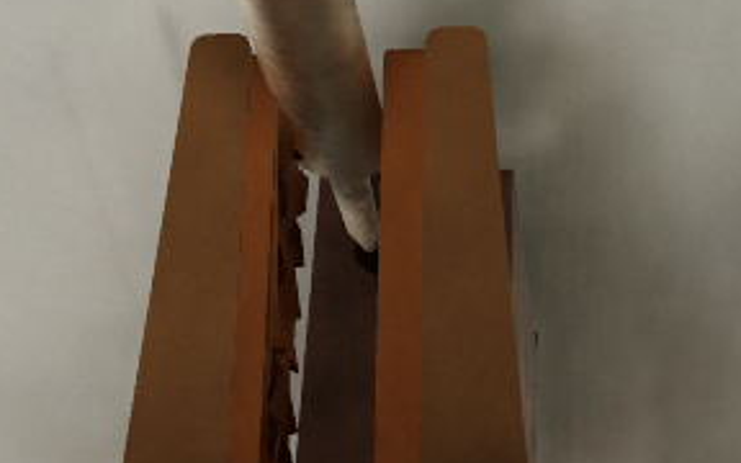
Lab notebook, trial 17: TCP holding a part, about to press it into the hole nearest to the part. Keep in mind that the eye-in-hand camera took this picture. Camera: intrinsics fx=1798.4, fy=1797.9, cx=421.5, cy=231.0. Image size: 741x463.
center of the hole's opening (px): (394, 253)
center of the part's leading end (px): (369, 248)
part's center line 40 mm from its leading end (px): (300, 12)
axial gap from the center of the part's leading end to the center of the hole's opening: 8.4 mm
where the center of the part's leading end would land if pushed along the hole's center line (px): (382, 292)

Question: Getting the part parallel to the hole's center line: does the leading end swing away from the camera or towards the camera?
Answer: towards

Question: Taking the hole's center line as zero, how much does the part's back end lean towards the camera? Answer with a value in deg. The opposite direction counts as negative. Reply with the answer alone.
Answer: 5.6

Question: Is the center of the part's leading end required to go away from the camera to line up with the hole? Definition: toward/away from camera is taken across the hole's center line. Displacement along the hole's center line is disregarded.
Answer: yes
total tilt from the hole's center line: 5.6 degrees
